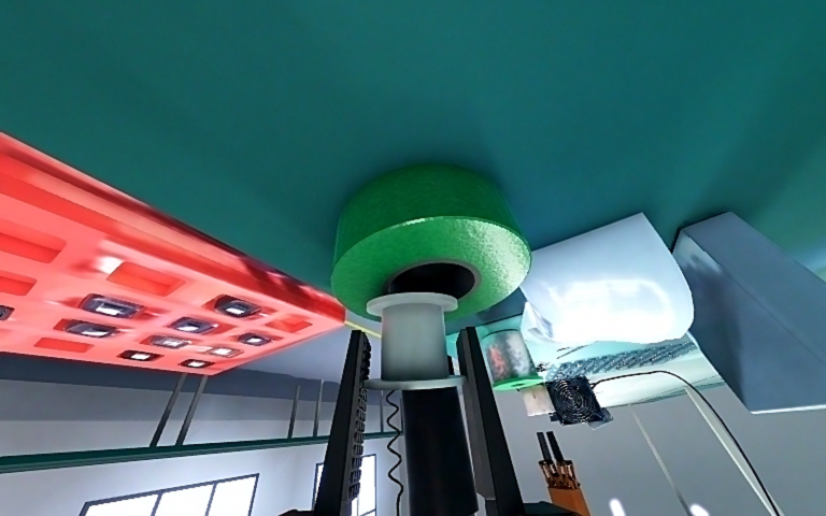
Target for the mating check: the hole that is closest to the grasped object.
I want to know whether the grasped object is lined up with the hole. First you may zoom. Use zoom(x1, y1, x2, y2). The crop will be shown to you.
zoom(290, 230, 500, 440)
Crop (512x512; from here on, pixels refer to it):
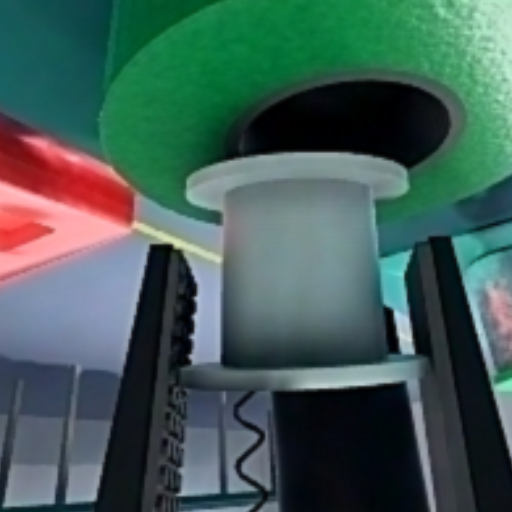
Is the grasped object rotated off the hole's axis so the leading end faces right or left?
Right
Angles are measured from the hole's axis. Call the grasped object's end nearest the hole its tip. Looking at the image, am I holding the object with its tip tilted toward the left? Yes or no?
No
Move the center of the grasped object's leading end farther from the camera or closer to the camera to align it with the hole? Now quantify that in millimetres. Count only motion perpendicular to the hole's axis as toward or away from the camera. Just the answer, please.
4 mm farther
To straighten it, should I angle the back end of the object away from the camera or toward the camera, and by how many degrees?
Toward the camera, 13 degrees
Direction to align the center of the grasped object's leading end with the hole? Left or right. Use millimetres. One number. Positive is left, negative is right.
-13
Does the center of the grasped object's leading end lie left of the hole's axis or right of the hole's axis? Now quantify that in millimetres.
13 mm left
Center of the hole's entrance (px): x=345, y=142
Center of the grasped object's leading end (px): x=297, y=182
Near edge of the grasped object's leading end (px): x=285, y=153
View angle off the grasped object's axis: 77°
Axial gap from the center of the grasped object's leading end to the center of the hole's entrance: 11 mm
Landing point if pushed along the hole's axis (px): x=292, y=141
